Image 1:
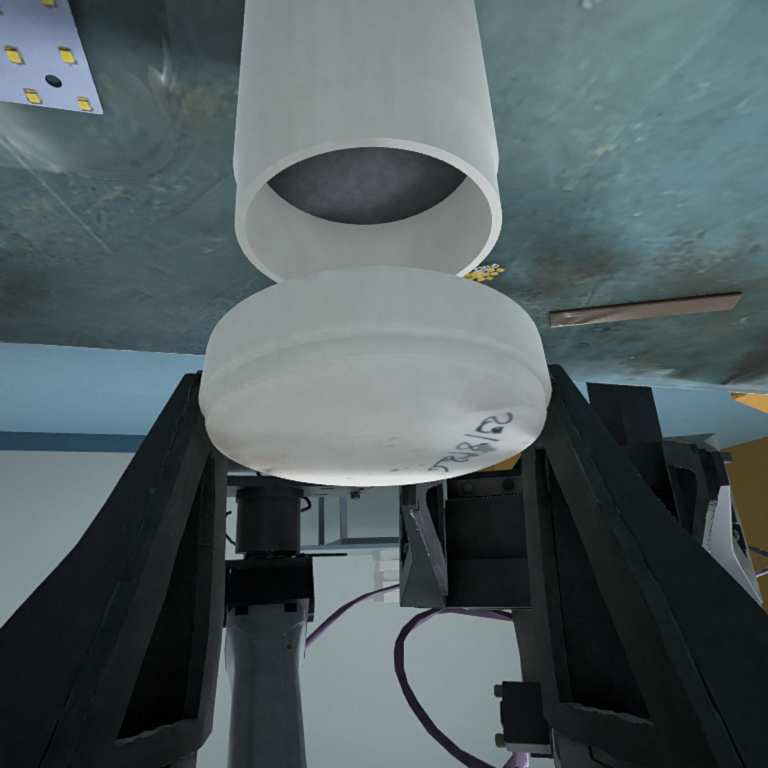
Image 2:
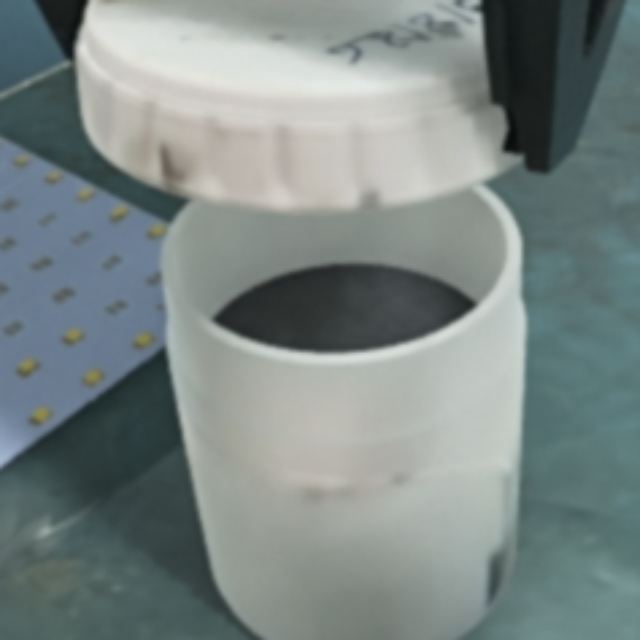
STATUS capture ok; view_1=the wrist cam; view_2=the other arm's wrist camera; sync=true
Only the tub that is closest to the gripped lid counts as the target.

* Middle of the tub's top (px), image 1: [369, 239]
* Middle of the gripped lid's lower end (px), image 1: [375, 366]
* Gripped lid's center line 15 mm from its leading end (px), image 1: [377, 439]
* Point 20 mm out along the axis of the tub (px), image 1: [373, 327]
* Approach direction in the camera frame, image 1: [-0.04, -0.94, 0.34]
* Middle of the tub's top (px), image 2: [340, 244]
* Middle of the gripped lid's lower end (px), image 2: [316, 105]
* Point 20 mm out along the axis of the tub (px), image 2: [333, 128]
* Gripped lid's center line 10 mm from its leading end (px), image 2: [316, 35]
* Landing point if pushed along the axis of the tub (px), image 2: [326, 261]
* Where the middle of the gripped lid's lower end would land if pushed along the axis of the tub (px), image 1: [370, 252]
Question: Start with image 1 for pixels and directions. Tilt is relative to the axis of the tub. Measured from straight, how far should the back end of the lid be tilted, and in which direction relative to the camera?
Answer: 6°, away from the camera
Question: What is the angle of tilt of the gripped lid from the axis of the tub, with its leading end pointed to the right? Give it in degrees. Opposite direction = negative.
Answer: 1
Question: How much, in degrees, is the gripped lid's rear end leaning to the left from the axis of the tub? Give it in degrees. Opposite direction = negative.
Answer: 1
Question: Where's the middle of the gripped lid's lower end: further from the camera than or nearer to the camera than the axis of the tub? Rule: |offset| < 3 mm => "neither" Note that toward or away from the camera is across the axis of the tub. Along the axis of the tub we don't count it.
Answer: Further
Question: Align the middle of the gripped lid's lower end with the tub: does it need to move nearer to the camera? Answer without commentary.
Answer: Yes
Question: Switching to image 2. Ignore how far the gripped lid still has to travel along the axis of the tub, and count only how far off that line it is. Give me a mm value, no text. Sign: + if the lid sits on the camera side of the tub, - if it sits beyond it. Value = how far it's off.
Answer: 4
